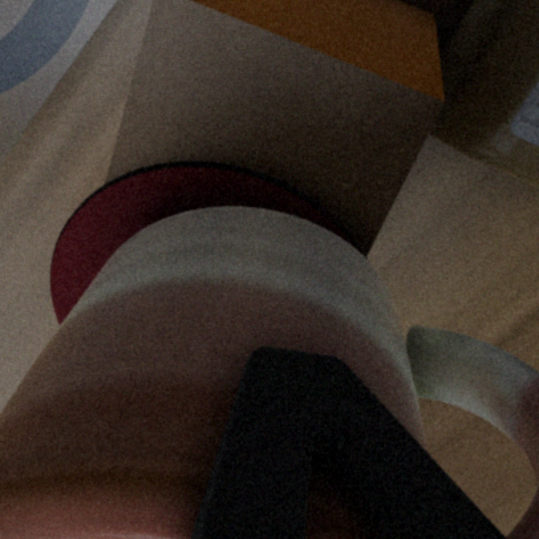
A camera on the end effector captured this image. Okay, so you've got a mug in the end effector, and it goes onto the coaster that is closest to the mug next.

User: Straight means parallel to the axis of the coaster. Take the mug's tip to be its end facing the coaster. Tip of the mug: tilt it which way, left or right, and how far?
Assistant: 3° to the right
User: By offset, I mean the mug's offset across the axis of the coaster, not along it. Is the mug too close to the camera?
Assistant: Yes.
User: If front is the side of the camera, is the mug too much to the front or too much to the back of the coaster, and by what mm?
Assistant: Too much to the front, 10.1 mm.
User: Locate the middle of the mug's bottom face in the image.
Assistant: (245, 333)
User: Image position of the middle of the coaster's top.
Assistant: (212, 316)
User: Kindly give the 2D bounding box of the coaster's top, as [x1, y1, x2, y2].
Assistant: [49, 164, 383, 438]
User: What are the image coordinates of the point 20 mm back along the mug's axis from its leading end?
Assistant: (232, 396)
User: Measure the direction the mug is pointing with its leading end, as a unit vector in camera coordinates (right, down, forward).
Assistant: [0.08, -0.47, 0.88]
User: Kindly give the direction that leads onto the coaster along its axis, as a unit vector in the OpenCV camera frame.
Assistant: [0.13, -0.45, 0.88]
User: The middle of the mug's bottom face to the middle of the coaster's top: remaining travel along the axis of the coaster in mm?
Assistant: 13.5 mm
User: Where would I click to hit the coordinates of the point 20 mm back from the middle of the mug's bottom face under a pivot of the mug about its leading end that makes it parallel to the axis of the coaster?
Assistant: (228, 394)
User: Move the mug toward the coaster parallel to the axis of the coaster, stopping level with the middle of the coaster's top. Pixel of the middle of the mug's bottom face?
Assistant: (255, 299)
